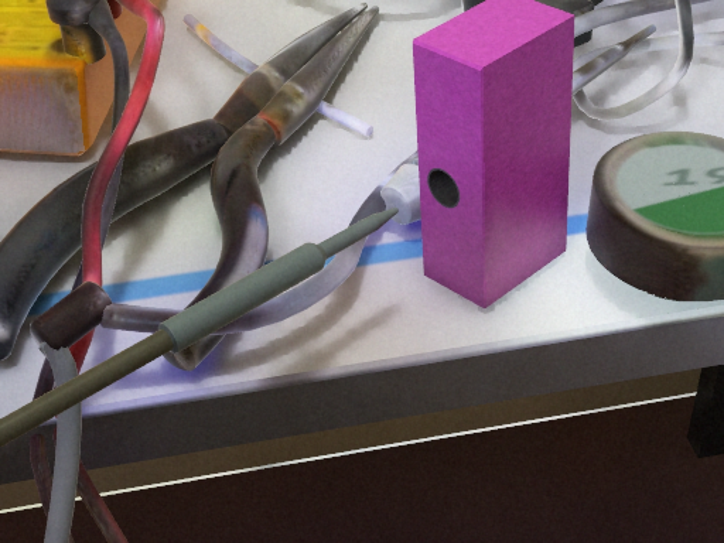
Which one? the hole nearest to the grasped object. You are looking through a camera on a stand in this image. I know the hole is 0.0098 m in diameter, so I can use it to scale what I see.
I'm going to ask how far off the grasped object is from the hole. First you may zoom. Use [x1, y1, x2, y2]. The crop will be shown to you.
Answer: [270, 90, 500, 320]
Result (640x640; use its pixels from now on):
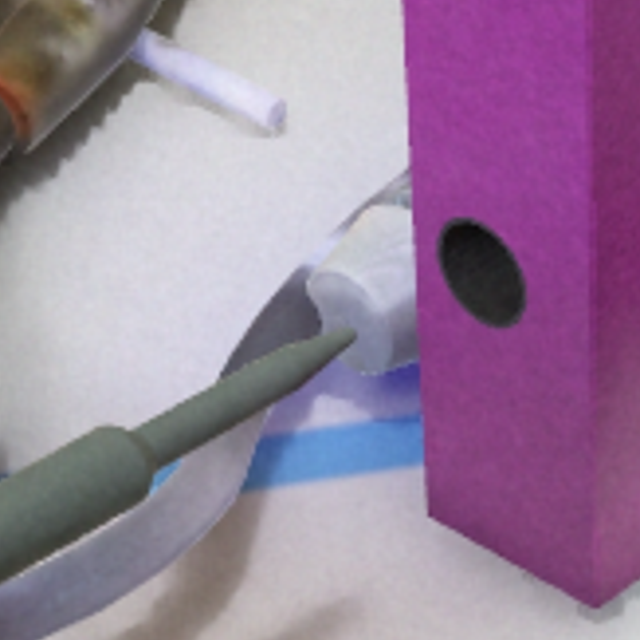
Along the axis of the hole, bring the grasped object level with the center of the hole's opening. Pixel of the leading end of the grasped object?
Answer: [447, 273]
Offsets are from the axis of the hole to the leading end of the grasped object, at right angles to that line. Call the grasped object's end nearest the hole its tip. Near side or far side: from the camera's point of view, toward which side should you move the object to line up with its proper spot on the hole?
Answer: Near side
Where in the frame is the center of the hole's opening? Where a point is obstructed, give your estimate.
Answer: [481, 273]
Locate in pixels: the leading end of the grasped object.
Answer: [352, 332]
